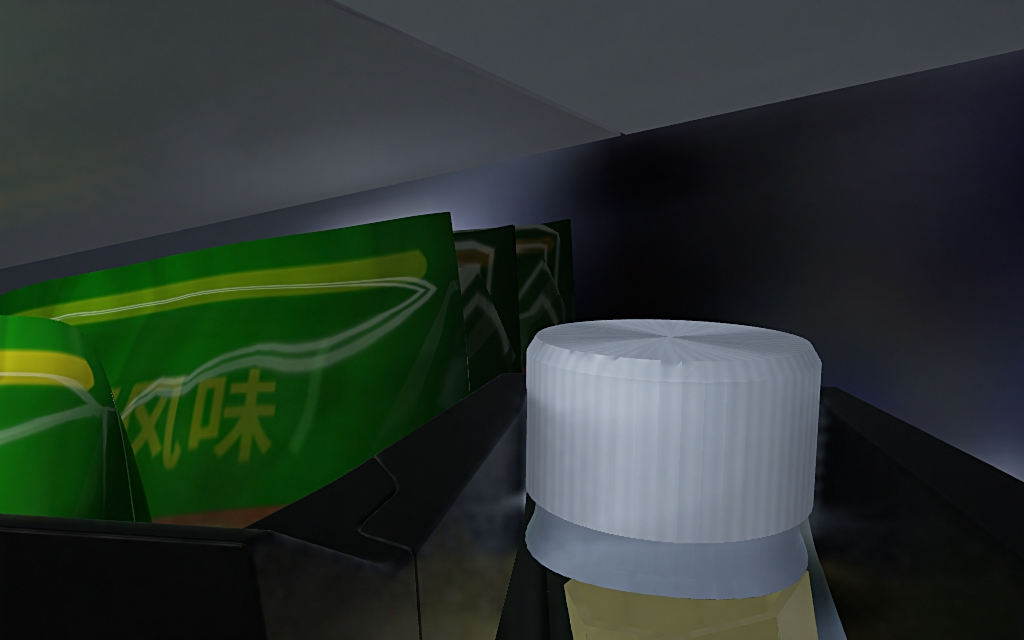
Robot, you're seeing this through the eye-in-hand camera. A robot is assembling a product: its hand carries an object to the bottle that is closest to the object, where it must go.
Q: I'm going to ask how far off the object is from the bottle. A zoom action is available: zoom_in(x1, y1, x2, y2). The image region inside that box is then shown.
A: zoom_in(450, 120, 970, 640)
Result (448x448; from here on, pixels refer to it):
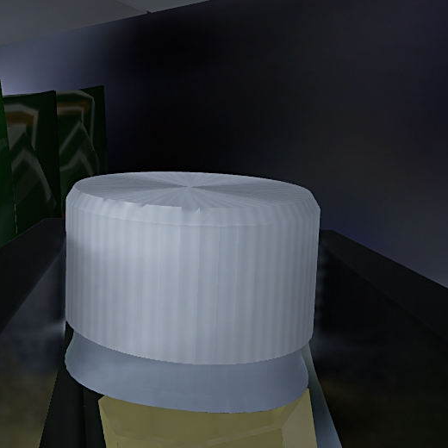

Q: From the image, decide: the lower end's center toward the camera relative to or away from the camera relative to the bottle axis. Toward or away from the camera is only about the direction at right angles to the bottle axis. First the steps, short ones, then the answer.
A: Lower end at x=183, y=355, bottle at x=198, y=394
Gap along the axis ≈ 5.4 mm
Pushed straight on, it lands at x=188, y=388
Its miss has a component of 7.3 px away from the camera
Scale that way ≈ 2.89 px/mm
Offset = 7.3 / 2.89 = 2.5 mm
=> Away

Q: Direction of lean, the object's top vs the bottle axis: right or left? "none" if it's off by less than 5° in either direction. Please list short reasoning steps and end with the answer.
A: Lower end at x=183, y=355
20 mm back along its center line: x=187, y=228
If it were straight, that would be at x=162, y=229
The difference has a component of 24.8 px right
At about 6.71 px/mm, that's 24.8 / 6.71 = 3.7 mm
Its top leans asin(3.7 / 20) = 11° that way, so its lower end points left
=> Right

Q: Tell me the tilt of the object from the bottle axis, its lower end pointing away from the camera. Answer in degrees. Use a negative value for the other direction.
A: 1

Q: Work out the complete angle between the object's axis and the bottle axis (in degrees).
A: 11°
